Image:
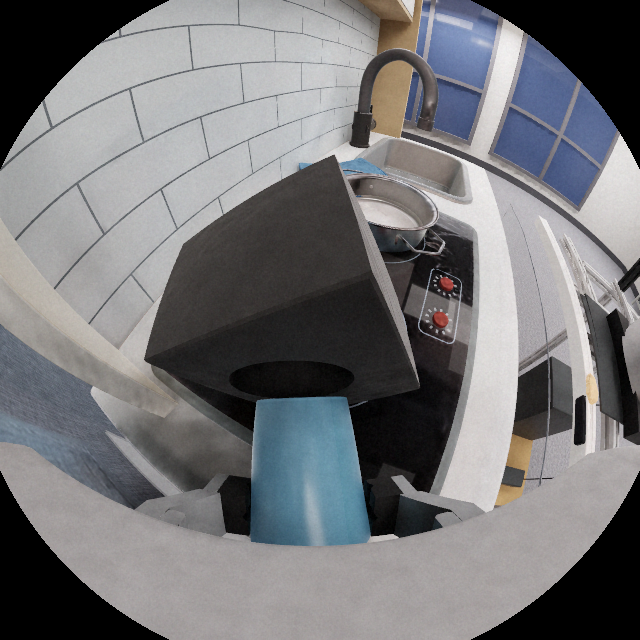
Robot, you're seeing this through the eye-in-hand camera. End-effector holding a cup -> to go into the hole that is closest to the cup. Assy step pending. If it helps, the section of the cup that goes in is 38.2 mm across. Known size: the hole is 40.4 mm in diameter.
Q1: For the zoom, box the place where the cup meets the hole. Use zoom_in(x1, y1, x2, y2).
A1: zoom_in(160, 290, 480, 610)
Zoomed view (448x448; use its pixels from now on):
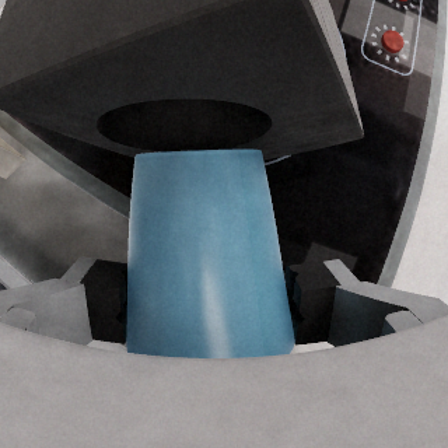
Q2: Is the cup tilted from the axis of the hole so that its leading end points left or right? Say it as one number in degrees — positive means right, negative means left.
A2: -0.3
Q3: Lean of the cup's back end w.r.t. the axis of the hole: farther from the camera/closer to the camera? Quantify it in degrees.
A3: farther, 9.8 degrees
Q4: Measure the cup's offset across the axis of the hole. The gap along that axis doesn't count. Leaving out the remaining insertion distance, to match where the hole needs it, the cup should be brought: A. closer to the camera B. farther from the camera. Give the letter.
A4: A
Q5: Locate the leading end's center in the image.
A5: [198, 154]
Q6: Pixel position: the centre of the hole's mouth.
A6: [184, 132]
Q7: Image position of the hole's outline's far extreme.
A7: [186, 152]
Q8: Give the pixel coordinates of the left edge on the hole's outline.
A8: [99, 131]
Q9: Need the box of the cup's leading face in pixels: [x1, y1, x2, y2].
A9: [134, 148, 262, 157]
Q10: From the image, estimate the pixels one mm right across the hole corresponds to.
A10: 4.3
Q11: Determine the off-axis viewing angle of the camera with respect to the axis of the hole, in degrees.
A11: 73.1 degrees
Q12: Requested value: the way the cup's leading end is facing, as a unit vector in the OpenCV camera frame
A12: [-0.06, -0.93, 0.37]
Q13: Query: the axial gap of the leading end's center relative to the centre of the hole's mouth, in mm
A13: 3.4 mm
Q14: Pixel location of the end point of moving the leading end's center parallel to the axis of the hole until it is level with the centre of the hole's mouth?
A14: [197, 141]
